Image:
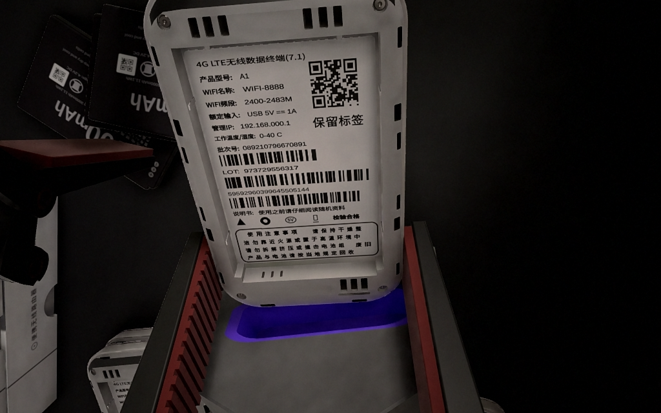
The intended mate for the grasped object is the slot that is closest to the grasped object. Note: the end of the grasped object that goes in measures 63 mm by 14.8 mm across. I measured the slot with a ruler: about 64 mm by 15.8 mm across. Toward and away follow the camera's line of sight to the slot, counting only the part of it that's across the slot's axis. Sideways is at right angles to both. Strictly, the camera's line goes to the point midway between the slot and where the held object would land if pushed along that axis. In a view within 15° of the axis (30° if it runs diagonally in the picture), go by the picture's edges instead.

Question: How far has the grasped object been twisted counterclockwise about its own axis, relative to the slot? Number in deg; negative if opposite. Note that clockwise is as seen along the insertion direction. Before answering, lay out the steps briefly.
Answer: Across its leading end, its midline runs from (251, 299) to (379, 292)
Matched to the slot, that would run from (252, 296) to (379, 295)
So it's rolled about 3° counterclockwise
=> 3
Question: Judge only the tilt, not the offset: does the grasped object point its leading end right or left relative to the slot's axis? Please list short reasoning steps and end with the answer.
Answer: Leading end at (315, 296)
50 mm back along its center line: (298, 181)
If it were straight, that would be at (270, 193)
The difference has a component of 30.7 px right
At about 3.35 px/mm, that's 30.7 / 3.35 = 9.2 mm
Its rear end leans asin(9.2 / 50) = 11° that way, so its leading end points left
=> left
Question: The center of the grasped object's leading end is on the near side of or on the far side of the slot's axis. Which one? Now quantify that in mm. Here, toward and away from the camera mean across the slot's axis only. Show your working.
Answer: Leading end at (315, 296), slot at (320, 313)
Gap along the axis ≈ 4.0 mm
Pushed straight in, it lands at (318, 302)
Its miss has a component of 10.7 px to the far side
Scale that way ≈ 2.14 px/mm
Offset = 10.7 / 2.14 = 5.0 mm
=> far side, 5.0 mm
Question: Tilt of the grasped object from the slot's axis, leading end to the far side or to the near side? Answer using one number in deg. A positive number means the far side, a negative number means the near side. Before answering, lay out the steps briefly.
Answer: If it were straight, the grasped object would be seen about 41° from end-on
It's seen about 43° from end-on
Its rear end leans 43 - 41 = 2° to the far side, so its leading end points to the near side
=> -2
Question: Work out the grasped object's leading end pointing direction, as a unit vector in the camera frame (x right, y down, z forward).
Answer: [0.08, 0.80, 0.59]
